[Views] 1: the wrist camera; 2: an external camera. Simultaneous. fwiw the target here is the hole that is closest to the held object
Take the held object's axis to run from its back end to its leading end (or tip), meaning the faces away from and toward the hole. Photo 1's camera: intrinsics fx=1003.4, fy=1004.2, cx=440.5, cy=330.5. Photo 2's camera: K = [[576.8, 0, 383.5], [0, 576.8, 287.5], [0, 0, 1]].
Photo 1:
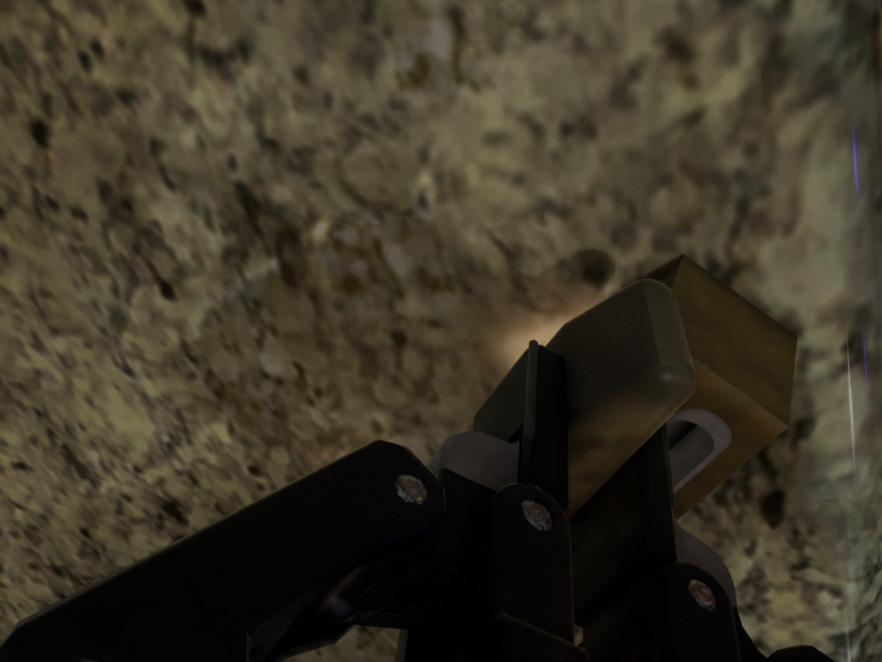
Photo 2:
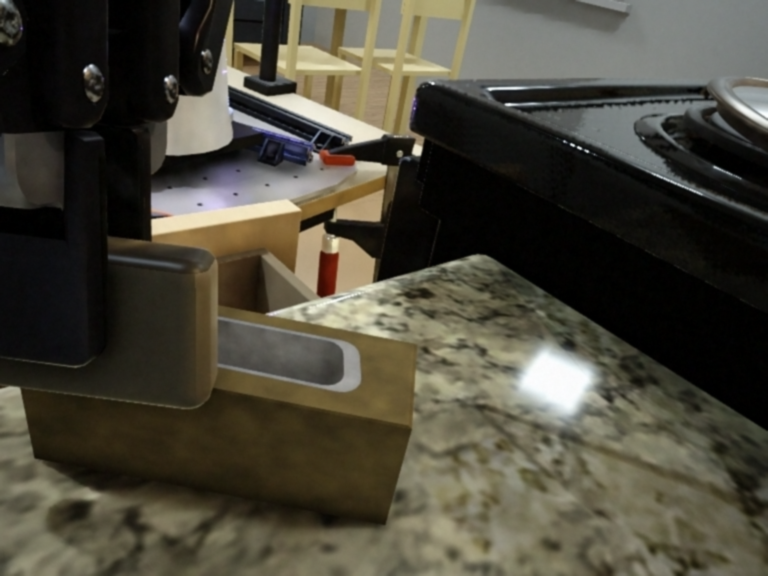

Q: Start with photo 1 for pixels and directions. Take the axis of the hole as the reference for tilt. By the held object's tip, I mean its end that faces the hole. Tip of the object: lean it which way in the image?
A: Right

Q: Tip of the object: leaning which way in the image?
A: Left
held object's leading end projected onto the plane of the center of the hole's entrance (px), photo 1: (563, 365)
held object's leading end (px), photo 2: (71, 380)
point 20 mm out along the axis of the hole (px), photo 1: (579, 568)
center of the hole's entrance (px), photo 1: (601, 499)
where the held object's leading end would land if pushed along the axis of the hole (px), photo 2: (73, 395)
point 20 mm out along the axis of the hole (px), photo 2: (227, 266)
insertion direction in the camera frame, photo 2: [-0.17, 0.84, 0.52]
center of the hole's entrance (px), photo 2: (224, 342)

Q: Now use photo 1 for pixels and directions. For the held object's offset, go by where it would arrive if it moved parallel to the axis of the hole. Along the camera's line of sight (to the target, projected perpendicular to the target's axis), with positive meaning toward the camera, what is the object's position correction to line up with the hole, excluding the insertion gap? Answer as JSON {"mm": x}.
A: {"mm": -27.9}
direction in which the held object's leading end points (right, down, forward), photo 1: [0.08, -0.57, 0.82]
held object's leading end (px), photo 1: (558, 375)

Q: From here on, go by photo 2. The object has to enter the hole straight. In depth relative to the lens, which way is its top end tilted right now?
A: Away from the lens
